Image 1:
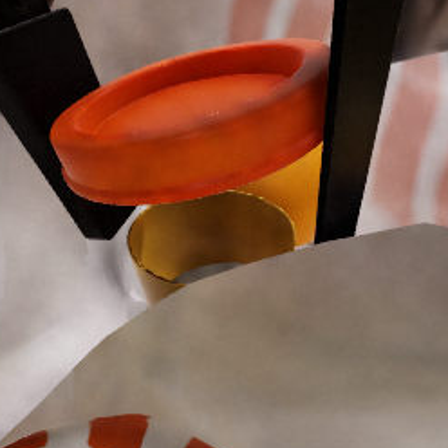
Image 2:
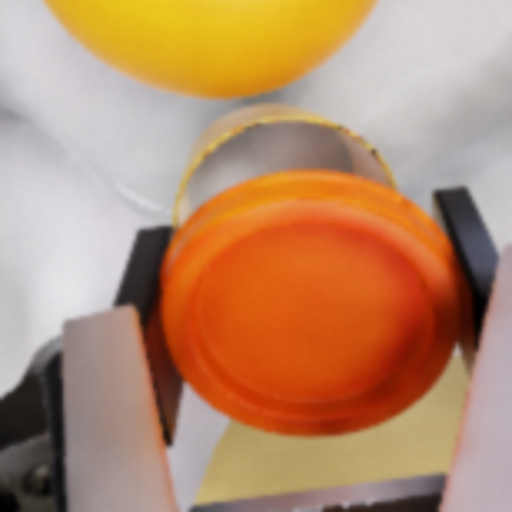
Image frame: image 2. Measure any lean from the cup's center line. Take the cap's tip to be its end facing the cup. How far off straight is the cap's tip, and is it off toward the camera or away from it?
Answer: 2°, toward the camera

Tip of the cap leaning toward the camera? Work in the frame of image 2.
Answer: Yes

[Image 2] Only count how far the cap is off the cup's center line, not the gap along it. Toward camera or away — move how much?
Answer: 5 mm toward the camera.

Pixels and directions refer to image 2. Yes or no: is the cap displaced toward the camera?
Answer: No

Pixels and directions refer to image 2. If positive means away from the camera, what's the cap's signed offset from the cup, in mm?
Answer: +5 mm

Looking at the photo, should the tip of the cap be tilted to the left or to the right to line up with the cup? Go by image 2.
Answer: To the left.

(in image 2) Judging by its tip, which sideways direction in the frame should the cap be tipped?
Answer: Left

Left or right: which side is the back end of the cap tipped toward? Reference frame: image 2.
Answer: Left
